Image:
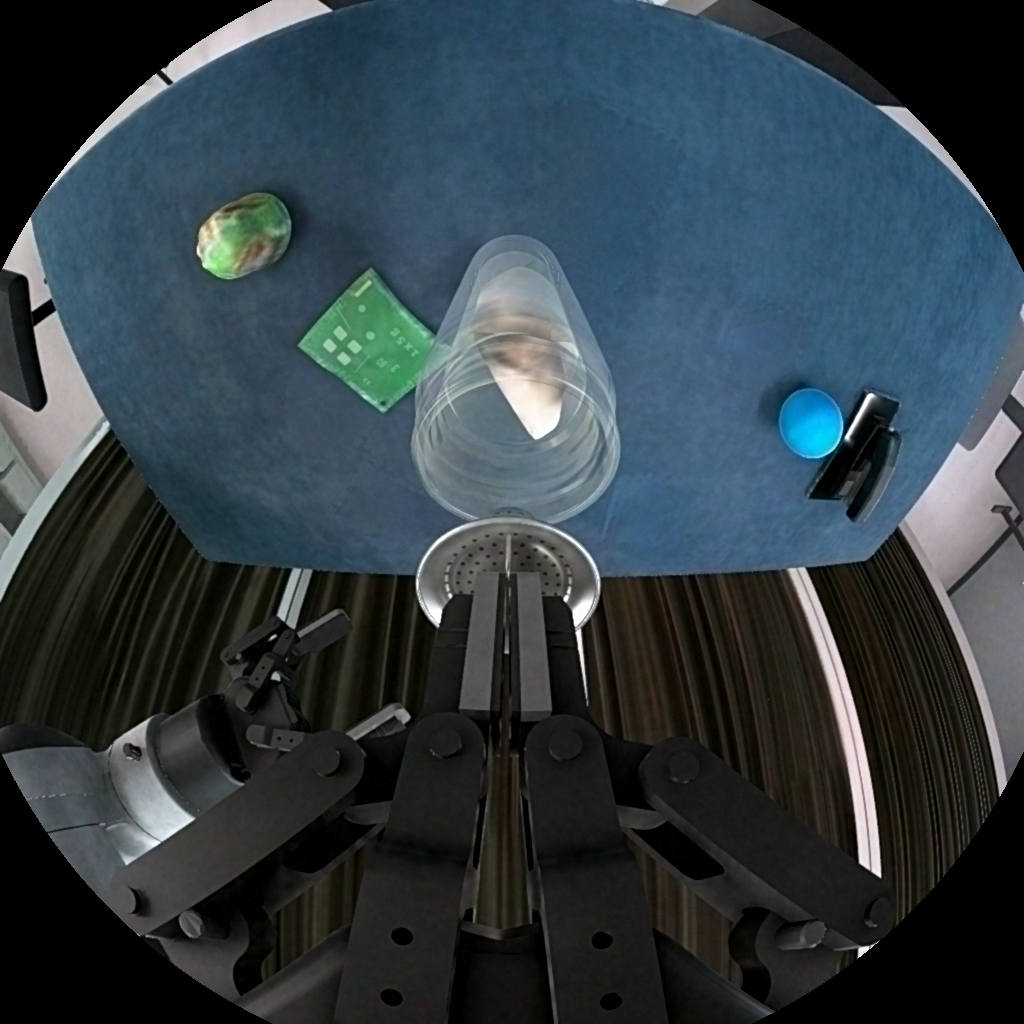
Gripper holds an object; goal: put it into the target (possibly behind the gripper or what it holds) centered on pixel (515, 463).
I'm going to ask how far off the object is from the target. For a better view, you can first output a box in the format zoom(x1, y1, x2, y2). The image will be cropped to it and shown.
zoom(320, 280, 740, 700)
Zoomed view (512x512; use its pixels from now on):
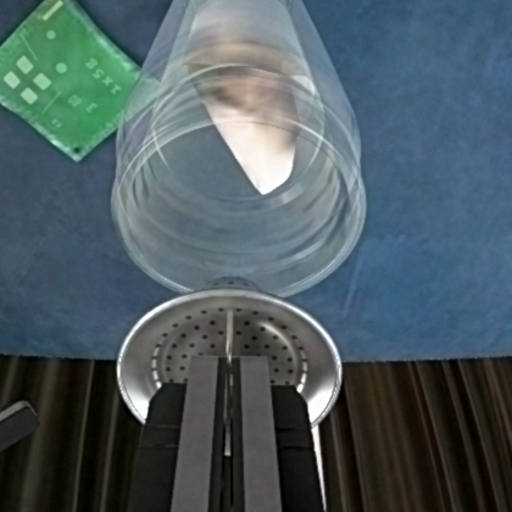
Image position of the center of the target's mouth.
[238, 224]
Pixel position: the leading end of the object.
[231, 310]
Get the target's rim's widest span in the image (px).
227
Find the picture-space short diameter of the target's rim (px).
174
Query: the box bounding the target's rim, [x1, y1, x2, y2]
[125, 124, 351, 298]
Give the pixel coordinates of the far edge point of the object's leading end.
[231, 343]
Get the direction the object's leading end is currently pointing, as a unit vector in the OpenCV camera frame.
[0.01, -0.52, 0.85]
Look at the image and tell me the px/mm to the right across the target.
4.7
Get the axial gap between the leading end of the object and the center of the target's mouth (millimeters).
3
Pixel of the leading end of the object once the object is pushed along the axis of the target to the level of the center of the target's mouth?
[231, 301]
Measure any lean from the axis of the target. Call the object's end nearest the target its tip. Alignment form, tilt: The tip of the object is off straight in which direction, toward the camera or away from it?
The tip is off straight by 17° away from the camera.
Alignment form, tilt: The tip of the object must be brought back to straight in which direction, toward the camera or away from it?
The tip must be brought back 17° toward the camera.
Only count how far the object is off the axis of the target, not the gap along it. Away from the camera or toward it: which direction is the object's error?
Away from the camera.
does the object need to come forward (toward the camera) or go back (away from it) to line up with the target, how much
forward, 26 mm
